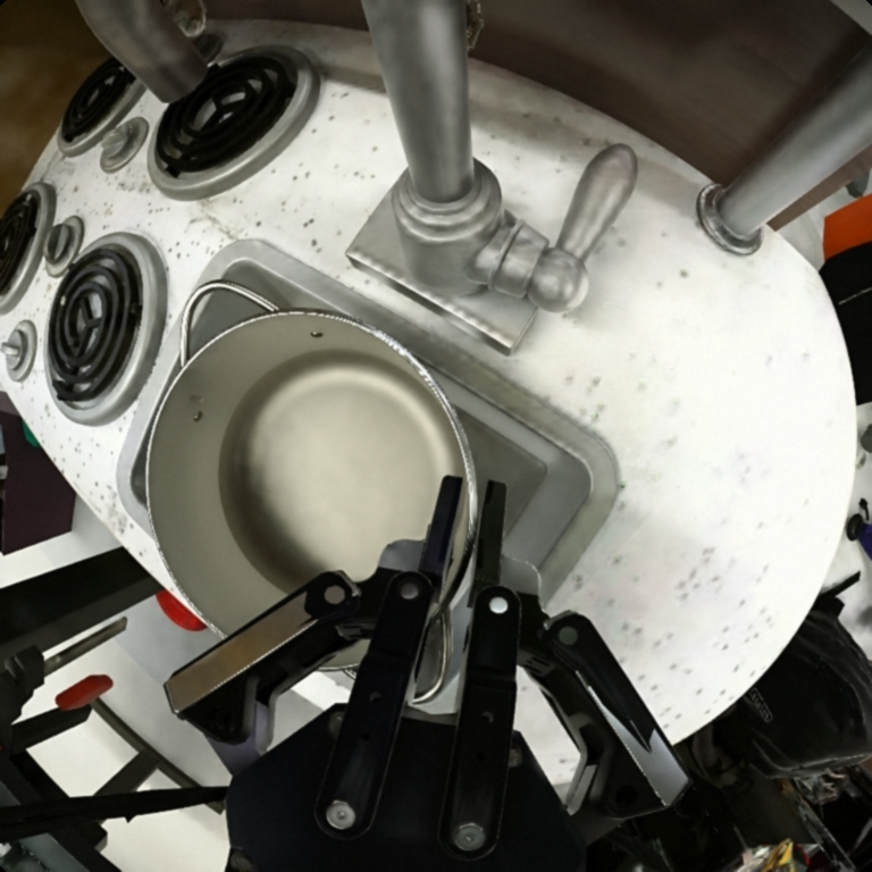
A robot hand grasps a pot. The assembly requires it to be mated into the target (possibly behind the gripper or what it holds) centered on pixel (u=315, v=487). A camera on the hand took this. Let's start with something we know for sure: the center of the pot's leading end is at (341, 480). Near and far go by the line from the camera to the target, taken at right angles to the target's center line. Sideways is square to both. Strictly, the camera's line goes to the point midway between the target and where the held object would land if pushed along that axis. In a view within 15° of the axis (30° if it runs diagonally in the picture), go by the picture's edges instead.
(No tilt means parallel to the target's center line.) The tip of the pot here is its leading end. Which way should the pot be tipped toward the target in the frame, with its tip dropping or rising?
rising

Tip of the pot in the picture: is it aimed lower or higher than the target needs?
lower

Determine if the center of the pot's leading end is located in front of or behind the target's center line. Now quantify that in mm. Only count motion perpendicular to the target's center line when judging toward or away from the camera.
16.0 mm in front

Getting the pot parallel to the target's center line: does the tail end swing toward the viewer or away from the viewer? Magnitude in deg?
0.3° toward

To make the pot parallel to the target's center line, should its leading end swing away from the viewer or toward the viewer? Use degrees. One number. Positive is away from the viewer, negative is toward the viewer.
+0.3

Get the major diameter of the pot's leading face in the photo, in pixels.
218

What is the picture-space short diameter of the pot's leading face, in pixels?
204

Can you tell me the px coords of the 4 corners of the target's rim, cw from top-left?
(234, 252), (603, 473), (424, 711), (125, 487)

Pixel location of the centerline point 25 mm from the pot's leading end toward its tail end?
(320, 487)

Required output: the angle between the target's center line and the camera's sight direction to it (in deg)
24.1

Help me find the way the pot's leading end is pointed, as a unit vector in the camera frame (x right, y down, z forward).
[0.12, -0.01, 0.99]

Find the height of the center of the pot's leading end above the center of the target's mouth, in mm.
5.3

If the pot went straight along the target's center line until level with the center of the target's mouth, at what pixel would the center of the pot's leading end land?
(344, 478)

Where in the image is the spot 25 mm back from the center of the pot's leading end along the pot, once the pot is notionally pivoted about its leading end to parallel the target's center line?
(321, 488)
